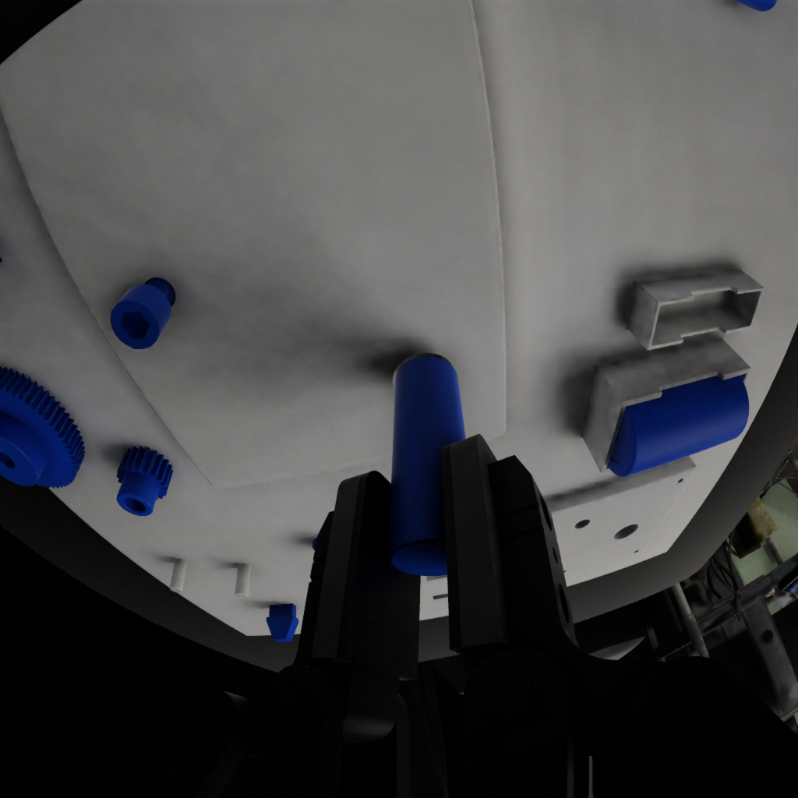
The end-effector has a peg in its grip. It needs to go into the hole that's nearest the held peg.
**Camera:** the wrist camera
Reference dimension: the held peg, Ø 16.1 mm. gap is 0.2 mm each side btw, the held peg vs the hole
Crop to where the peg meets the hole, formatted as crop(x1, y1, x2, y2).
crop(290, 210, 690, 610)
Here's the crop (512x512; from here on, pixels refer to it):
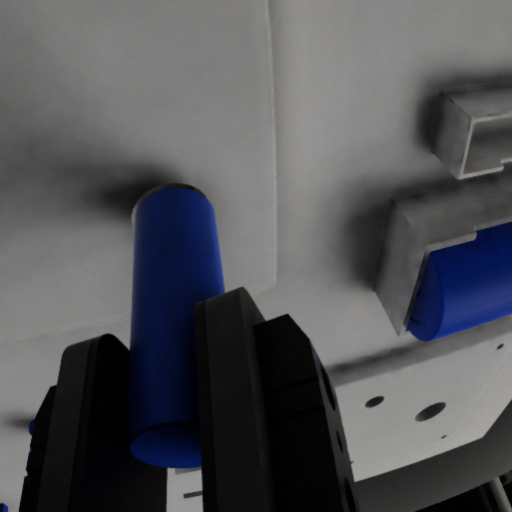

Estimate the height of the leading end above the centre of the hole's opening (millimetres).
5.8 mm

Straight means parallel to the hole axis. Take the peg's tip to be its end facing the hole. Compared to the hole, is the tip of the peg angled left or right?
Right.

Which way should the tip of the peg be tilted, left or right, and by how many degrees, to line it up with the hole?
Left, 7 degrees

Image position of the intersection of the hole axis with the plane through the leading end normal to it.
(175, 233)

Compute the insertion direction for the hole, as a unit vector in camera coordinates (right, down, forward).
[-0.10, -0.66, 0.74]

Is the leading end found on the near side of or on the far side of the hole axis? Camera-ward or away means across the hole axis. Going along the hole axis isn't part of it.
Near side

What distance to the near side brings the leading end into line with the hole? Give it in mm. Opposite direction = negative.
-4.1

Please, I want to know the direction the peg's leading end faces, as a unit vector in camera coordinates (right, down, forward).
[0.02, -0.69, 0.73]

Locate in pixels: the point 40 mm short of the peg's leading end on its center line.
(182, 394)

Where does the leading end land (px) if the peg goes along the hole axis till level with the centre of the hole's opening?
(170, 200)

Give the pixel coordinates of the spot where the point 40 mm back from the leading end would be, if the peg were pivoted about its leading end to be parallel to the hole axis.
(216, 388)

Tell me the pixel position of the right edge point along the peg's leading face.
(214, 211)

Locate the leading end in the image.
(175, 218)

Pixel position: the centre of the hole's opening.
(171, 215)
